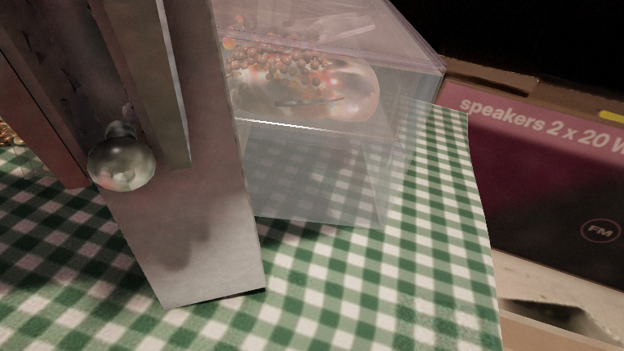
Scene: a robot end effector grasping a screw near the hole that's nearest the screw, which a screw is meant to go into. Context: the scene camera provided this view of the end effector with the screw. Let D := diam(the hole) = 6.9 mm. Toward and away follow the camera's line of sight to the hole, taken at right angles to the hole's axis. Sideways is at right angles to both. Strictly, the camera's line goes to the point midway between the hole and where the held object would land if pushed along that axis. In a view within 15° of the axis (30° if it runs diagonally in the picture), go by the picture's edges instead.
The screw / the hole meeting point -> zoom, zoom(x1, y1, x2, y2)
zoom(60, 50, 210, 200)
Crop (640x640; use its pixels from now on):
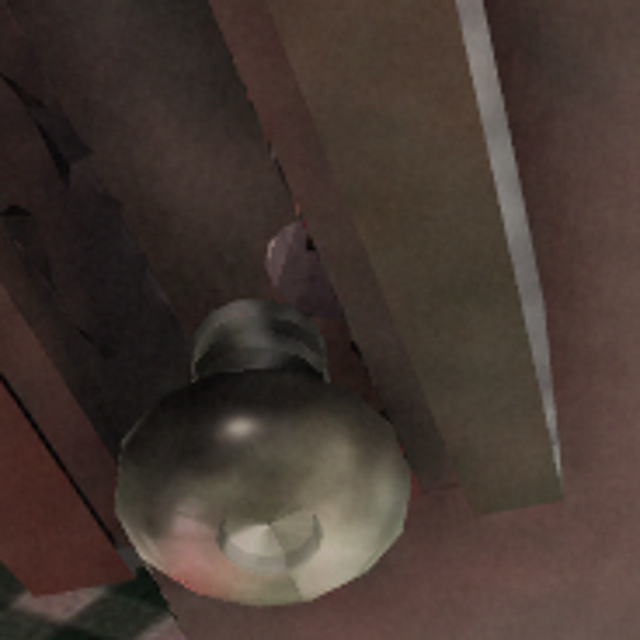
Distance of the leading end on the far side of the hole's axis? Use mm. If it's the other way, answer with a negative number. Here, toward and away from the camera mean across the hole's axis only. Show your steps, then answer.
Leading end at (260, 351), hole at (329, 269)
Gap along the axis ≈ 14.8 mm
Pushed straight in, it lands at (303, 221)
Its miss has a component of 37.5 px nearer to the camera
Scale that way ≈ 14.82 px/mm
Offset = 37.5 / 14.82 = 2.5 mm
So: -2.5
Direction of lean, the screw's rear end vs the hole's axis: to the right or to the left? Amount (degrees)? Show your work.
Leading end at (260, 351)
10 mm back along its center line: (266, 461)
If it were straight, that would be at (224, 462)
The difference has a component of 40.0 px to the right
At about 24.33 px/mm, that's 40.0 / 24.33 = 1.6 mm
Its rear end leans asin(1.6 / 10) = 9° that way, so its leading end points to the left
So: right, 9°
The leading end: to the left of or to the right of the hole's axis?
left
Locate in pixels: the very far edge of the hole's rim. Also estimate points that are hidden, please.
(314, 316)
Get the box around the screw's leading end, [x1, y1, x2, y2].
[192, 299, 326, 401]
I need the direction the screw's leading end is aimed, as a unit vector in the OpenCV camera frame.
[-0.40, -0.59, 0.70]
